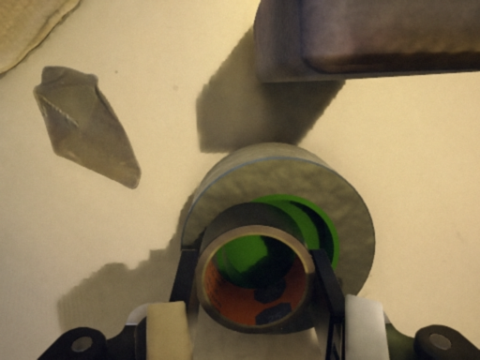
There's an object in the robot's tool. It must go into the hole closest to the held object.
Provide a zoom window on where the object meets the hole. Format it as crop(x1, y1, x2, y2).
crop(140, 80, 420, 360)
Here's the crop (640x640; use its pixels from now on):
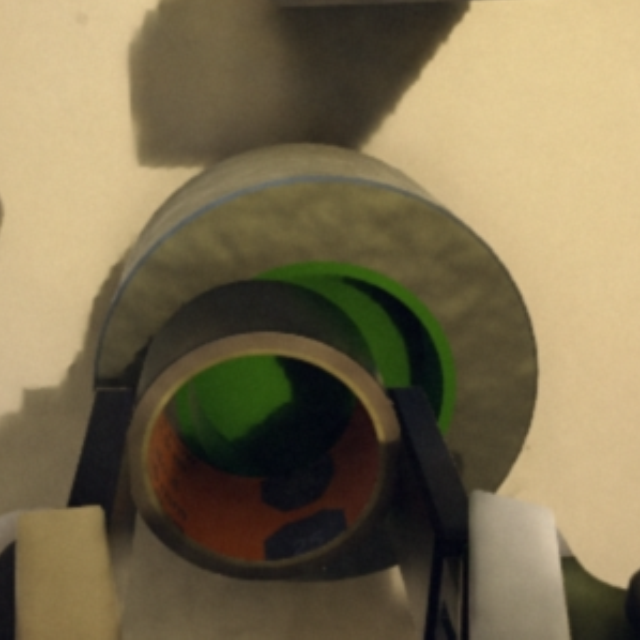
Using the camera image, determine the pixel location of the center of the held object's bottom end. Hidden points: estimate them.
(259, 390)
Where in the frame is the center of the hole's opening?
(316, 395)
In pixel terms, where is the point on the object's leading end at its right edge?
(376, 371)
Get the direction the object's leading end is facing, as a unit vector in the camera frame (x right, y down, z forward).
[0.00, -0.26, 0.96]
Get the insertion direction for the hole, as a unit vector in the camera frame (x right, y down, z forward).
[-0.01, -0.26, 0.96]
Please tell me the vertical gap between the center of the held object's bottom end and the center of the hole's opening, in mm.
3
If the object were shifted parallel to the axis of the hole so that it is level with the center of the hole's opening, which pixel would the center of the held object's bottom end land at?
(258, 383)
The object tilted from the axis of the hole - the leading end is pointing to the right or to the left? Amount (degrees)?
1° right
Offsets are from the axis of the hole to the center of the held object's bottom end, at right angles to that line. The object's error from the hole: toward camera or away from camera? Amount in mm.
Toward camera, 5 mm.
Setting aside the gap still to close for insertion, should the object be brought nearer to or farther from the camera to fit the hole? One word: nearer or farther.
farther
